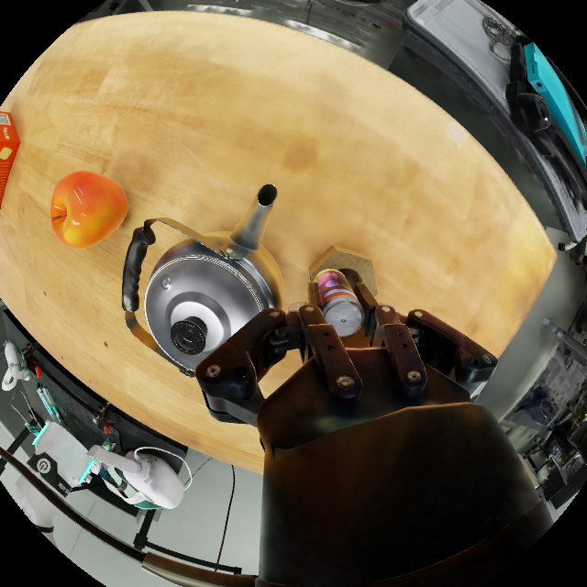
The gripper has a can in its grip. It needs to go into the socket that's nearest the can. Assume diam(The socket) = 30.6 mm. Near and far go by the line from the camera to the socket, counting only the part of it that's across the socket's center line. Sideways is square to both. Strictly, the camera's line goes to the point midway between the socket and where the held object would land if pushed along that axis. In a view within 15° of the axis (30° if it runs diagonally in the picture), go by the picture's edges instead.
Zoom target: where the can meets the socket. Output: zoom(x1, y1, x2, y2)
zoom(270, 210, 400, 340)
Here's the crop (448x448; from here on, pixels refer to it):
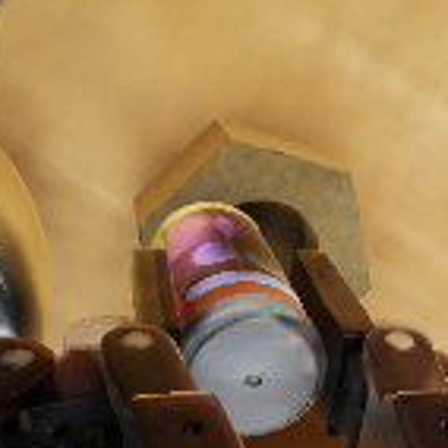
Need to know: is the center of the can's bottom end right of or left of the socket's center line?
left
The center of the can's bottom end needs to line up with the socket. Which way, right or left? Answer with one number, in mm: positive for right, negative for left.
10.8
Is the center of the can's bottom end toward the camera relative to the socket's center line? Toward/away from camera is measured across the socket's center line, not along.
yes
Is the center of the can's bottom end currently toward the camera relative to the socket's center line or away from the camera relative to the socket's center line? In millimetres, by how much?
7.7 mm toward
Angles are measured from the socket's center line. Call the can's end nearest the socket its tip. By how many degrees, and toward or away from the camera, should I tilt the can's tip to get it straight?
5 degrees, away from the camera.
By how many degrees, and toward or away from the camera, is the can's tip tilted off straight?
5 degrees, toward the camera.
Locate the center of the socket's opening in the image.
(259, 260)
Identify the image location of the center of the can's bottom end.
(207, 254)
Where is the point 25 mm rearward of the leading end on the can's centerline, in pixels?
(221, 302)
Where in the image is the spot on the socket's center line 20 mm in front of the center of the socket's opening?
(274, 289)
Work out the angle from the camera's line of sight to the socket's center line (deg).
22
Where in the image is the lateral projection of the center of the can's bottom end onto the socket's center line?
(260, 263)
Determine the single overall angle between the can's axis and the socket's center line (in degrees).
5
